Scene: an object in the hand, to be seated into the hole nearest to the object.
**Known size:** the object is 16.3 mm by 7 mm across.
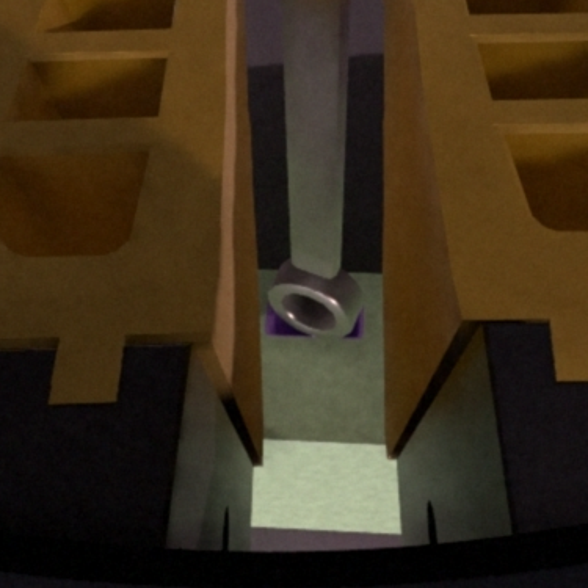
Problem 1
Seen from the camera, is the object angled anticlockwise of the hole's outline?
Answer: No

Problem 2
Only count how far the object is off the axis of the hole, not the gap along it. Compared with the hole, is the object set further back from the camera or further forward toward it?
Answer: Further forward

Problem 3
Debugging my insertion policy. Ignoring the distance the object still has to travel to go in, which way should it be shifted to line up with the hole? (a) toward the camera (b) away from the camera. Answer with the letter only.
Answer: b
